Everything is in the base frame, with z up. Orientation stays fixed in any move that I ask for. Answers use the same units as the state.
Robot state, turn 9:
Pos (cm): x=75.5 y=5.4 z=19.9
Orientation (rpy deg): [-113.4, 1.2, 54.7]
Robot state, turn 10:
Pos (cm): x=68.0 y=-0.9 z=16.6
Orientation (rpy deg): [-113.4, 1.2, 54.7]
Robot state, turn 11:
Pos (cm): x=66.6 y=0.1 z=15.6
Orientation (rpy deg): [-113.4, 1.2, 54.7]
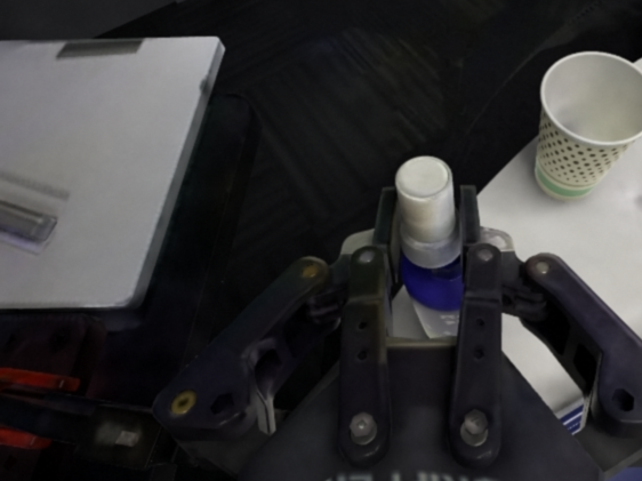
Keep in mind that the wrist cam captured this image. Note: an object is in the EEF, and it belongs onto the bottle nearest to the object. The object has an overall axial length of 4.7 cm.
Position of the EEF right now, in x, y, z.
x=66.6 y=0.1 z=15.6
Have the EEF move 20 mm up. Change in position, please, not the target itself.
x=0.0 y=0.0 z=2.0
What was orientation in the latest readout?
[-113.4, 1.2, 54.7]
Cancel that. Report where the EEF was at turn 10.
x=68.0 y=-0.9 z=16.6
